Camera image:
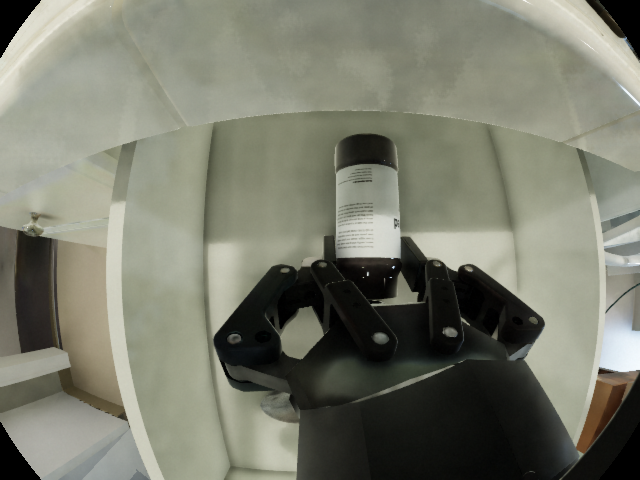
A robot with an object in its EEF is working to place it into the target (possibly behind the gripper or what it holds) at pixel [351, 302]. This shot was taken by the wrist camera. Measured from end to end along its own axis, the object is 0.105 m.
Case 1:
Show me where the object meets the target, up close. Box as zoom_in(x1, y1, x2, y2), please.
zoom_in(230, 100, 510, 380)
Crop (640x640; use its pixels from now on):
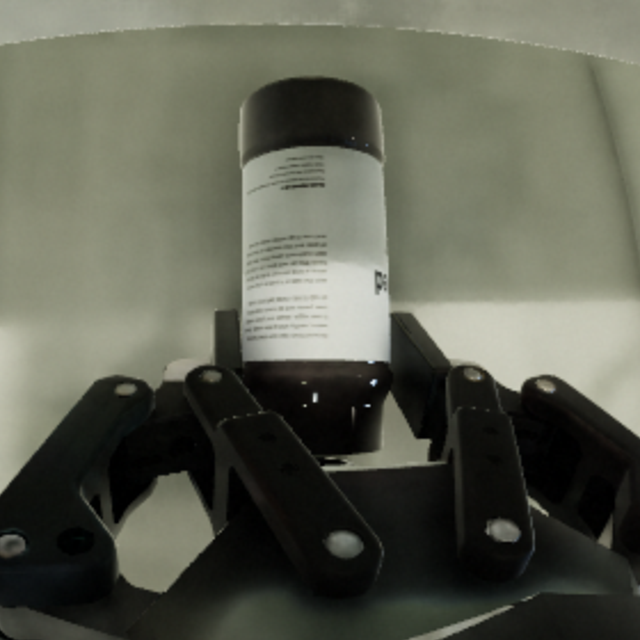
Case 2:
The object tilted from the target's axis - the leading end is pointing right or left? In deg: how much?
1° left
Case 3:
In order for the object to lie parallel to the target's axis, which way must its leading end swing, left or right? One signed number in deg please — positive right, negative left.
1
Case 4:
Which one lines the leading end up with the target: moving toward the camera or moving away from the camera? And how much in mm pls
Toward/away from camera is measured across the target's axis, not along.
Hard to tell from this view: somewhere between 7 mm toward and 18 mm away. I'd look again from closer, or from another side.
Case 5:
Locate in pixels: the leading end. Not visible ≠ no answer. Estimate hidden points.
[314, 447]
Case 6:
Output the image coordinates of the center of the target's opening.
[278, 462]
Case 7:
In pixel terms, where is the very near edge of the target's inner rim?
[276, 471]
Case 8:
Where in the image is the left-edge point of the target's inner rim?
[210, 462]
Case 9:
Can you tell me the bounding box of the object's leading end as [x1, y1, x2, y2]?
[247, 441, 382, 455]
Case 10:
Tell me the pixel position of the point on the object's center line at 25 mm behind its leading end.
[315, 361]
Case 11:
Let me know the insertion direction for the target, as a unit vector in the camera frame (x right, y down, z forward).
[-0.01, 0.99, -0.14]
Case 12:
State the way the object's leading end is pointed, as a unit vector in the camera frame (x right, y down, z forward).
[-0.02, 0.99, -0.12]
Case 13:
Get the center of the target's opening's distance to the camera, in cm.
17.2 cm
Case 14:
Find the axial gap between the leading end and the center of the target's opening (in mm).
5
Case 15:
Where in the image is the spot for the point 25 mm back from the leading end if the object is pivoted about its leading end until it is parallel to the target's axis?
[314, 361]
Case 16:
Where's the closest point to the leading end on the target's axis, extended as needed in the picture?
[278, 446]
